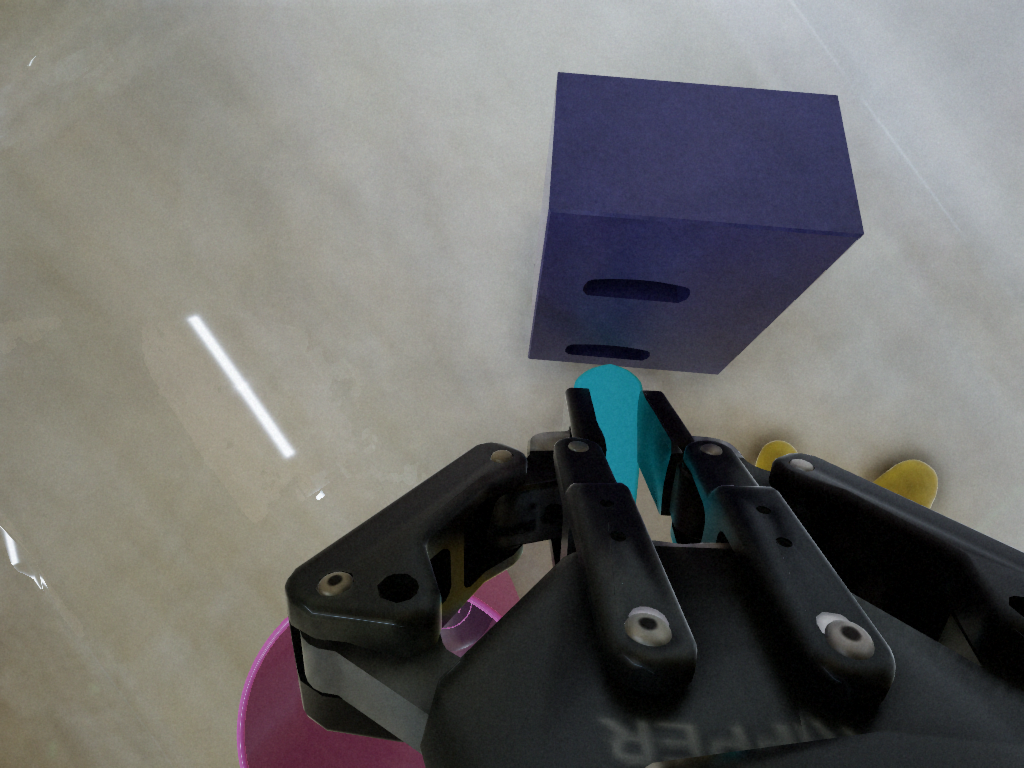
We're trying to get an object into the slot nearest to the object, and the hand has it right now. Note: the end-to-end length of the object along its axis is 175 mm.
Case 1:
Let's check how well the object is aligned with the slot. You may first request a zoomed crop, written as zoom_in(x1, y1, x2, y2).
zoom_in(510, 310, 690, 490)
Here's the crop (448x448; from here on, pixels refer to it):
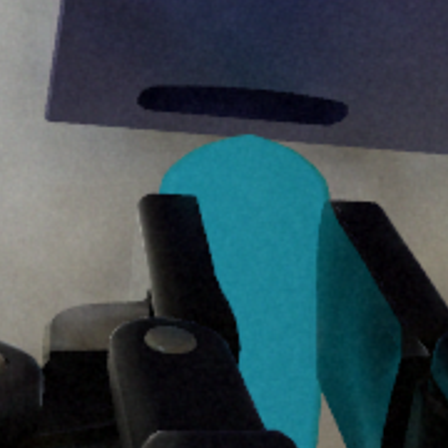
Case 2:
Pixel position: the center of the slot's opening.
[243, 103]
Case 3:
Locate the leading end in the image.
[245, 137]
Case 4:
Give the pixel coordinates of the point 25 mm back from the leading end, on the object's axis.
[244, 330]
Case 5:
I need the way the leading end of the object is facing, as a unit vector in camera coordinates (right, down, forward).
[0.04, -0.99, 0.15]
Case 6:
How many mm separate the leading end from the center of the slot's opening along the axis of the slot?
3.1 mm
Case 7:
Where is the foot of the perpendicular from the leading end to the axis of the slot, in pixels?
[243, 125]
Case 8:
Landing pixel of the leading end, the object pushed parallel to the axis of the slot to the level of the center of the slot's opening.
[246, 116]
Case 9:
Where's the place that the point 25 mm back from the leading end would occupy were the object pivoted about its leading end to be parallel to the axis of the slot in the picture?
[243, 323]
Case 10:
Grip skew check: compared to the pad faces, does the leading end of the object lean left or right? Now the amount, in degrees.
0°
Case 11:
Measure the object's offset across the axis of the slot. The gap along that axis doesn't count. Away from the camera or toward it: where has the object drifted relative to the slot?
Away from it
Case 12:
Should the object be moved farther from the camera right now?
No
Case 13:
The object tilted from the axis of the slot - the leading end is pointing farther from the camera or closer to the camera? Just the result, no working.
closer
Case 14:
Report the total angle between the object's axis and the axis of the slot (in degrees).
13°
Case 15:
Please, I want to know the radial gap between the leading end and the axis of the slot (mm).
3.8 mm
